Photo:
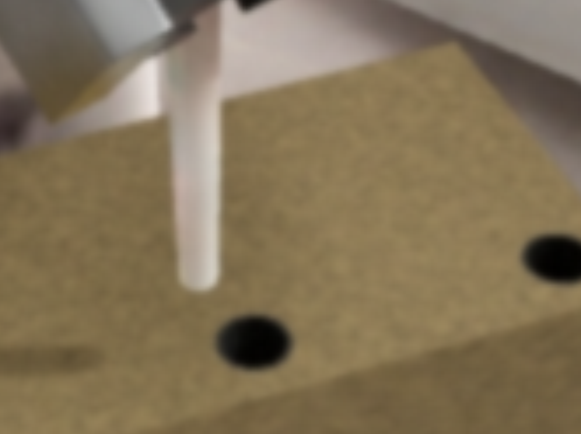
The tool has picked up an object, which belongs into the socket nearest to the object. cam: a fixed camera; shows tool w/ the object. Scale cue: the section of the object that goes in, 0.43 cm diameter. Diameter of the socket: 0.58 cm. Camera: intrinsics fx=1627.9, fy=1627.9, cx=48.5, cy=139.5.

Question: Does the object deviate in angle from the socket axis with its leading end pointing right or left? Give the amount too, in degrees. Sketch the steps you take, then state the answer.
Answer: Leading end at (198, 277)
20 mm back along its center line: (191, 99)
If it were straight, that would be at (188, 93)
The difference has a component of 2.1 px right
At about 12.96 px/mm, that's 2.1 / 12.96 = 0.2 mm
Its back end leans asin(0.2 / 20) = 1° that way, so its leading end points left
So: left, 1°
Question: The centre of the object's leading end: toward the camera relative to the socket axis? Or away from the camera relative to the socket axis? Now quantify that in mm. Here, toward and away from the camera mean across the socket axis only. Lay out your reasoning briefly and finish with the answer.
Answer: Leading end at (198, 277), socket at (253, 342)
Gap along the axis ≈ 9.4 mm
Pushed straight in, it lands at (202, 352)
Its miss has a component of 8.4 px toward the camera
Scale that way ≈ 8.3 px/mm
Offset = 8.4 / 8.3 = 1.0 mm
So: toward, 1.0 mm
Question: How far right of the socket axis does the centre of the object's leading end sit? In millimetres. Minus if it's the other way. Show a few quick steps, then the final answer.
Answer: Leading end at (198, 277), socket at (253, 342)
Gap along the axis ≈ 9.4 mm
Pushed straight in, it lands at (202, 352)
Its miss has a component of 51.4 px left
Scale that way ≈ 11.27 px/mm
Offset = 51.4 / 11.27 = 4.6 mm
So: -4.6
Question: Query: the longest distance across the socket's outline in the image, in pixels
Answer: 67 px
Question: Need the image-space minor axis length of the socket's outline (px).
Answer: 48 px
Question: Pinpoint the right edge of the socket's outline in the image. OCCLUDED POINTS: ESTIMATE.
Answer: (287, 341)
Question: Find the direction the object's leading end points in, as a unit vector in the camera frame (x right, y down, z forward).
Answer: [0.09, 0.74, 0.66]
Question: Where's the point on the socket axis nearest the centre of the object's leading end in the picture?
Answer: (252, 267)
